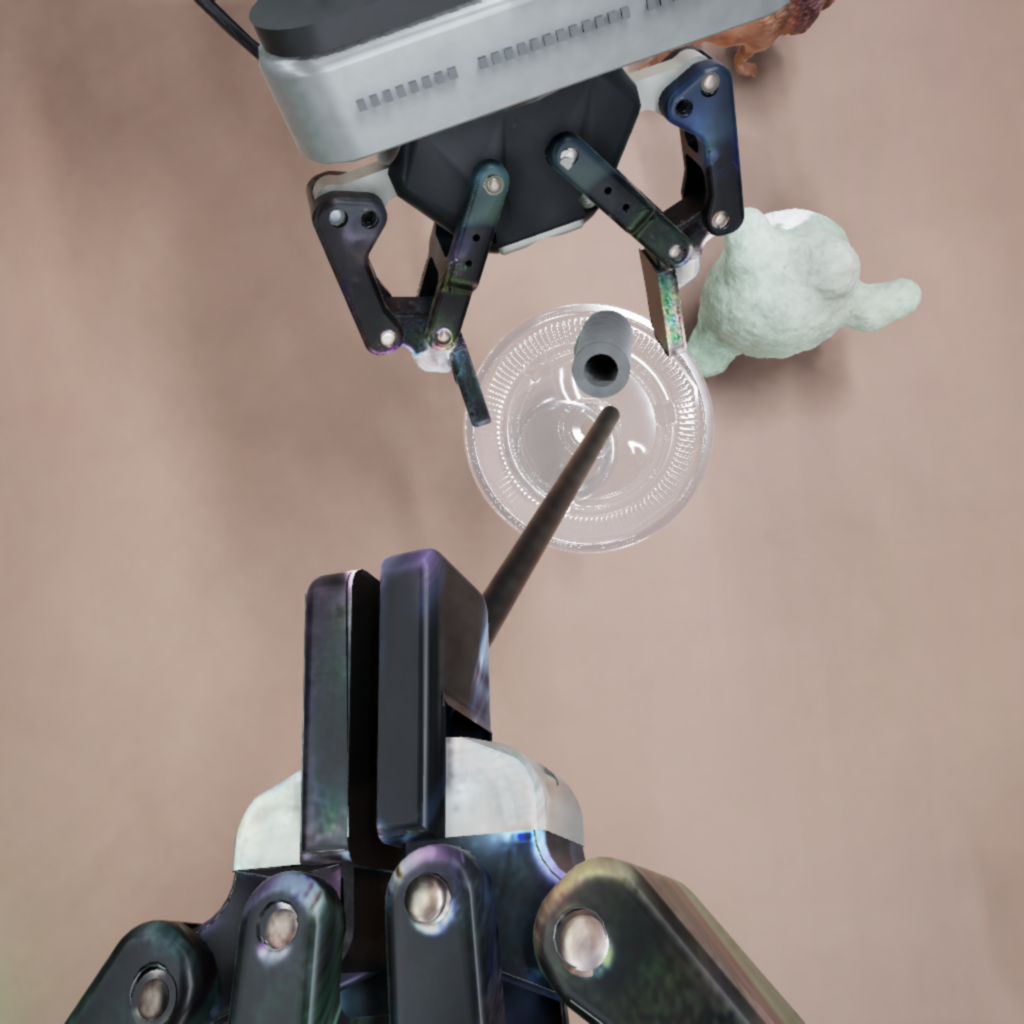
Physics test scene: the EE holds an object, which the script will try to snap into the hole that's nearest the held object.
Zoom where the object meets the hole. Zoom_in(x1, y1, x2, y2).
zoom_in(530, 340, 680, 490)
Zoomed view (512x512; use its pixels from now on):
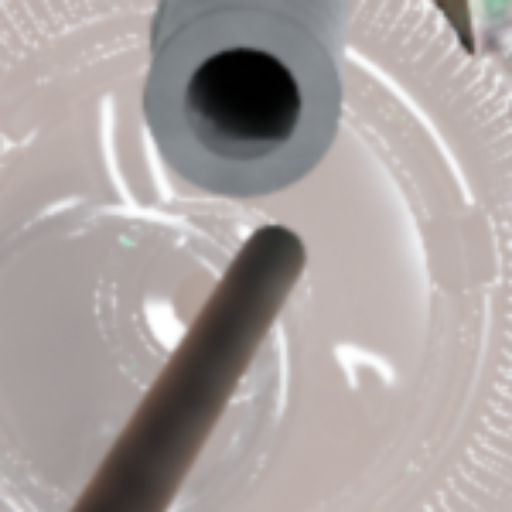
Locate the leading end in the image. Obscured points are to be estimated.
x=273, y=256
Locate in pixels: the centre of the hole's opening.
x=242, y=104
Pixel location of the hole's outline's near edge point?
x=250, y=48
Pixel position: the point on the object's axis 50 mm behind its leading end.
x=174, y=421
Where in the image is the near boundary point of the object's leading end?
x=278, y=225
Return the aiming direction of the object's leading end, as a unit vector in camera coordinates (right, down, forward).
[0.24, -0.34, 0.91]
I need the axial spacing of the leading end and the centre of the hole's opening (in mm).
25 mm
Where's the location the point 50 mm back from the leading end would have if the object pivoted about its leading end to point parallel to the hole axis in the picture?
x=246, y=478
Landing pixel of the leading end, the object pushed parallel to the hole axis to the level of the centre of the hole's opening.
x=284, y=170
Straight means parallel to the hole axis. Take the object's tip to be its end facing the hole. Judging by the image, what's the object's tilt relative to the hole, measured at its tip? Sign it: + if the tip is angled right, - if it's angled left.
7°
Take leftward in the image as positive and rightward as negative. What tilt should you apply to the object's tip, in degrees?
7°
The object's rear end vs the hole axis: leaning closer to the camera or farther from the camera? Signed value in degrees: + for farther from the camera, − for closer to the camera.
-4
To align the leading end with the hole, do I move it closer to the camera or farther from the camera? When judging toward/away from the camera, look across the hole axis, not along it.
Closer
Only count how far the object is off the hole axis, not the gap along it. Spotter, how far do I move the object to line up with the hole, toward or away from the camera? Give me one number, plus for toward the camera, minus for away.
+6 mm
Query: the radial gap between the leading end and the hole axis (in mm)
8 mm
